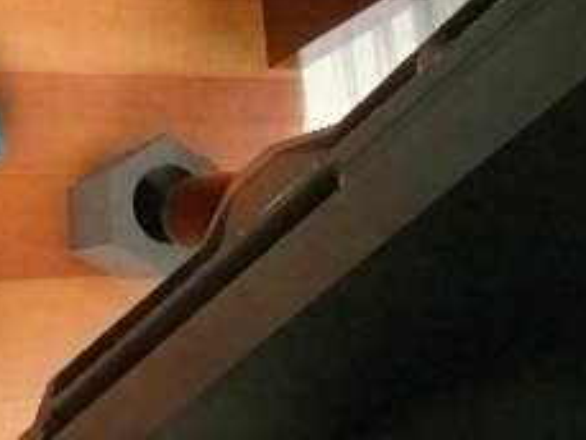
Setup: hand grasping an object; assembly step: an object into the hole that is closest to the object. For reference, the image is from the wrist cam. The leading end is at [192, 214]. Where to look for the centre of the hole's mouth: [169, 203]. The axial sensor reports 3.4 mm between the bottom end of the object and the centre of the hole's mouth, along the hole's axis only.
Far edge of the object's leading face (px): [223, 207]
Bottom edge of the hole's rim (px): [178, 243]
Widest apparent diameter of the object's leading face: 71 px
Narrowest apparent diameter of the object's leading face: 64 px
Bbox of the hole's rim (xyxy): [133, 164, 205, 244]
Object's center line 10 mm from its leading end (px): [206, 213]
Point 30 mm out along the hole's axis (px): [216, 191]
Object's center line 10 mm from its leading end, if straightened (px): [207, 211]
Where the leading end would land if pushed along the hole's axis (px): [187, 215]
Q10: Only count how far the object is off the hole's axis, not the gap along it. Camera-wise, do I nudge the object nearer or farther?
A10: nearer
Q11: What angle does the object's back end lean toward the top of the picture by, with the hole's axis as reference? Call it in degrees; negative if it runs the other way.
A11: -2
